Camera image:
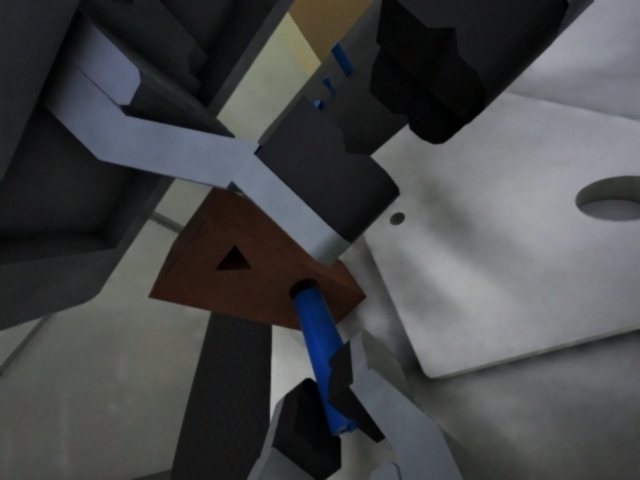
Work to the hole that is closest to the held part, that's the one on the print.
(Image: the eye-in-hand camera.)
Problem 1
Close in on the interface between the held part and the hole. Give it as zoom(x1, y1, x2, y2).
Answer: zoom(230, 260, 360, 390)
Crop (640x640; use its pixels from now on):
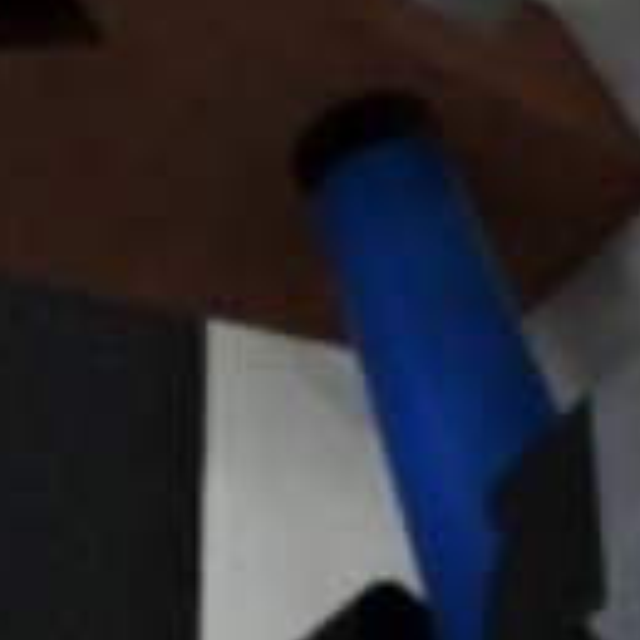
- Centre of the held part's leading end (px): (383, 185)
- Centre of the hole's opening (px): (369, 150)
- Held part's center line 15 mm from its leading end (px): (430, 312)
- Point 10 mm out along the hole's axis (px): (399, 228)
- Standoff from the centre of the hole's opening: 1.8 mm
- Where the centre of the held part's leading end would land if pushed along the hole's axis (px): (378, 172)
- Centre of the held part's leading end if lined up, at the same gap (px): (374, 163)
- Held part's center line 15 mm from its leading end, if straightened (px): (432, 312)
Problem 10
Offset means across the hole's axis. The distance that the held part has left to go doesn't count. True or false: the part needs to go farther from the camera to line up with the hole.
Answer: False
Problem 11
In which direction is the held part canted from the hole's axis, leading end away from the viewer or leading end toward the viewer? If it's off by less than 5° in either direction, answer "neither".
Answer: neither
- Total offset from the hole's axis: 3.9 mm
